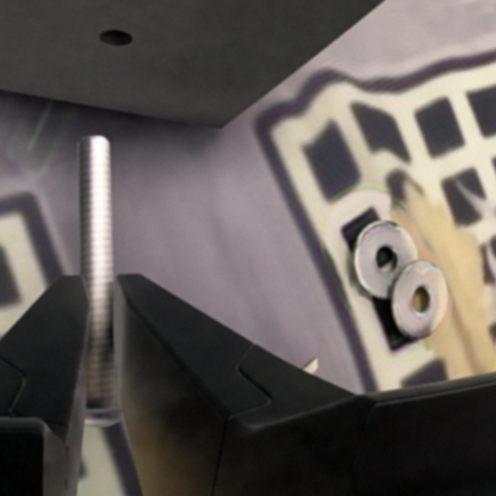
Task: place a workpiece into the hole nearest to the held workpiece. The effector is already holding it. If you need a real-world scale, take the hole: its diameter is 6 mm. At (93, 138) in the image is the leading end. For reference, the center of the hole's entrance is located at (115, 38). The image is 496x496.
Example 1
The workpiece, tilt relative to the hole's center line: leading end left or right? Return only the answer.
left
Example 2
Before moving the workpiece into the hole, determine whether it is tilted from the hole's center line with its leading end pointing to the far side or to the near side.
near side
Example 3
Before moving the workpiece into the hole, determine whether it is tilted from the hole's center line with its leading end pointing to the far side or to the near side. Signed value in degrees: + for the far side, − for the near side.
-4
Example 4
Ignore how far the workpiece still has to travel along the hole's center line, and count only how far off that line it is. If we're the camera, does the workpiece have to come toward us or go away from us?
toward us
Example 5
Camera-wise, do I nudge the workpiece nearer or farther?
nearer
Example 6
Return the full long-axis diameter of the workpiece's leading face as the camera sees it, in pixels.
32
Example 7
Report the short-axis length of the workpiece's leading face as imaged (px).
8
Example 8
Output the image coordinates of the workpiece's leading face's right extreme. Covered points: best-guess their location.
(109, 138)
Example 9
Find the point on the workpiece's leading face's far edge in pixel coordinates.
(93, 143)
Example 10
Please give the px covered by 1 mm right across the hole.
5.6
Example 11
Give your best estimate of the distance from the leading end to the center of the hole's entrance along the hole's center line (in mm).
19
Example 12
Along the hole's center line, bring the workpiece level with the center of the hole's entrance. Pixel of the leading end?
(102, 43)
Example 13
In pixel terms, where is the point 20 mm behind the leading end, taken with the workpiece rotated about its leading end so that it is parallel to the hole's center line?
(81, 252)
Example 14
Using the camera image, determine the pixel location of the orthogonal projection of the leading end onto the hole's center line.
(107, 135)
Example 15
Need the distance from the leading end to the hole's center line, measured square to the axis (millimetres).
4
